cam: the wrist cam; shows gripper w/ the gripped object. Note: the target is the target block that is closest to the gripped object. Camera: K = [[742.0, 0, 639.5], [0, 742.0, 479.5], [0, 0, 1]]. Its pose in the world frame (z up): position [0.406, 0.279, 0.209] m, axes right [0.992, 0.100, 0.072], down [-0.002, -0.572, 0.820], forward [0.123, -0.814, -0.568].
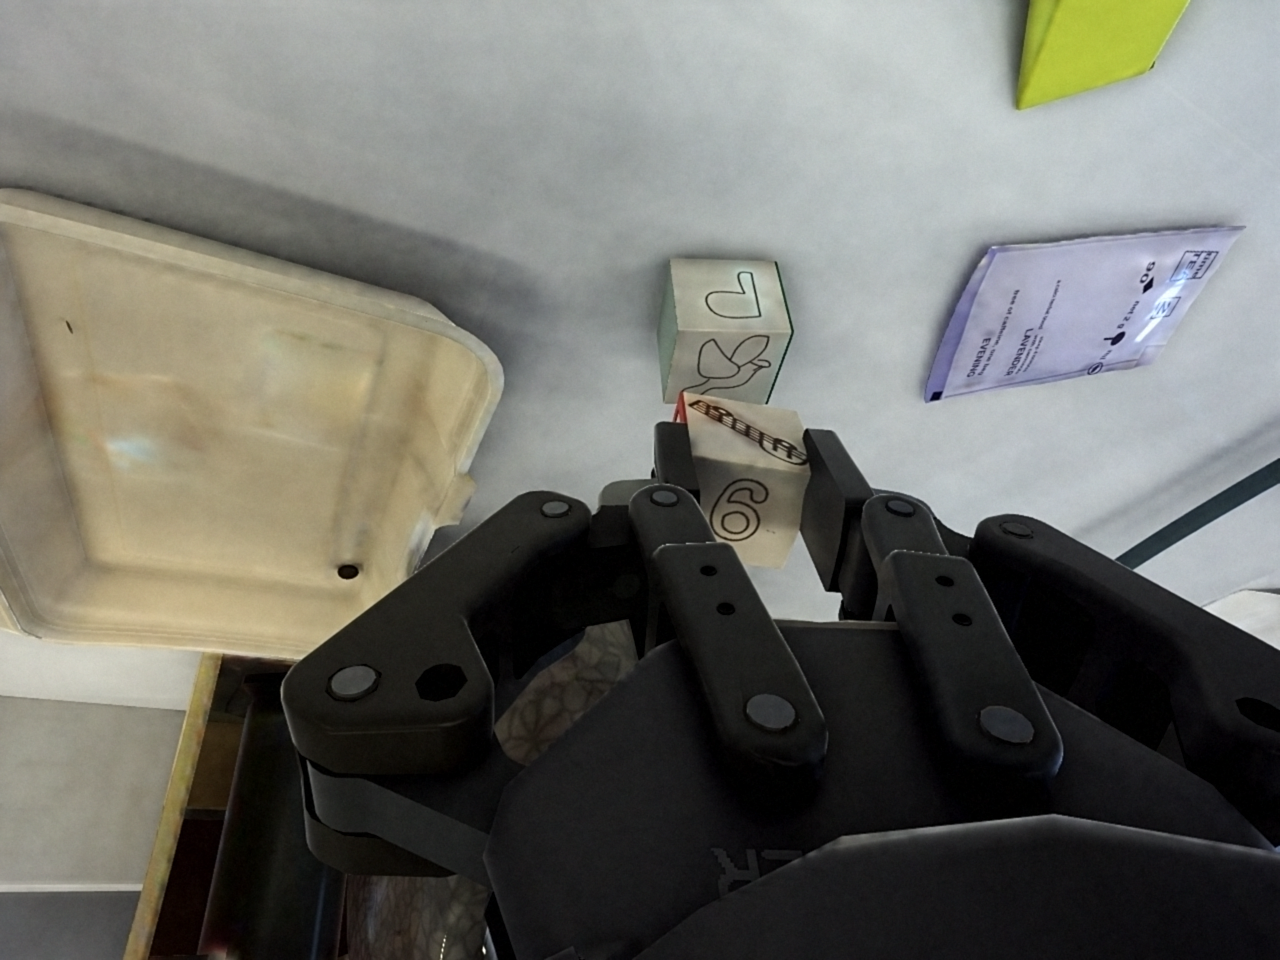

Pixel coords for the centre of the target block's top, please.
(725, 370)
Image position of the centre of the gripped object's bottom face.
(724, 447)
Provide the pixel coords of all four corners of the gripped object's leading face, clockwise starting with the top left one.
(679, 390), (798, 410), (765, 499), (656, 482)
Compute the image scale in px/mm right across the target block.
3.6
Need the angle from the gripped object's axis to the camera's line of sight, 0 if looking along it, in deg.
34
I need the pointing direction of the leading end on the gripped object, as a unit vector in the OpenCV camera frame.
[0.00, -0.58, 0.81]
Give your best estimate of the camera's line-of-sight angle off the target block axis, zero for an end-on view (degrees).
48
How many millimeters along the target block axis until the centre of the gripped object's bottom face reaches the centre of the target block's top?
24.5 mm
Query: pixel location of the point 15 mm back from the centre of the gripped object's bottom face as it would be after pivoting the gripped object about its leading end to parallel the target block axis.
(733, 495)
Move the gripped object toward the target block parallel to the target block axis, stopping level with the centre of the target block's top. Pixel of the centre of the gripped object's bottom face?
(712, 378)
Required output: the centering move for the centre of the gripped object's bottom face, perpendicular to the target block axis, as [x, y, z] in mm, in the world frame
[3.0, 3.4, 0.0]
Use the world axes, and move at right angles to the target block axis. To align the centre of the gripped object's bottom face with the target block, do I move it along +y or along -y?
+y
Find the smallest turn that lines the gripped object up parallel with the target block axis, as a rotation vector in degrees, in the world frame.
[19, 6, 0]
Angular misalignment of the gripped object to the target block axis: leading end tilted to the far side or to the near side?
Far side
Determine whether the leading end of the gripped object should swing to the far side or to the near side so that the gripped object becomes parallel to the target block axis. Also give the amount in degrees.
20 deg to the near side
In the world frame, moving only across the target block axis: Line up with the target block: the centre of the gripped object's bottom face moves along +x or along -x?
+x
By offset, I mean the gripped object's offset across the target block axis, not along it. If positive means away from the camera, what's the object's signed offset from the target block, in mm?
+2.3 mm
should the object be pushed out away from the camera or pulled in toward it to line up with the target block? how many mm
pulled in toward the camera, 2.3 mm
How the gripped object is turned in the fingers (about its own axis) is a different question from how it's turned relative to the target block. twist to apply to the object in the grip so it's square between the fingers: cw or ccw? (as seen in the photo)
ccw
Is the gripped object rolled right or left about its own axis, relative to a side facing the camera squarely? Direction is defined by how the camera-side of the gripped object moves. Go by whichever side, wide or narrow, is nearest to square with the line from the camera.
Right
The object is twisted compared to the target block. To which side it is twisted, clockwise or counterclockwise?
Clockwise
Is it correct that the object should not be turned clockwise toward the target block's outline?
Yes
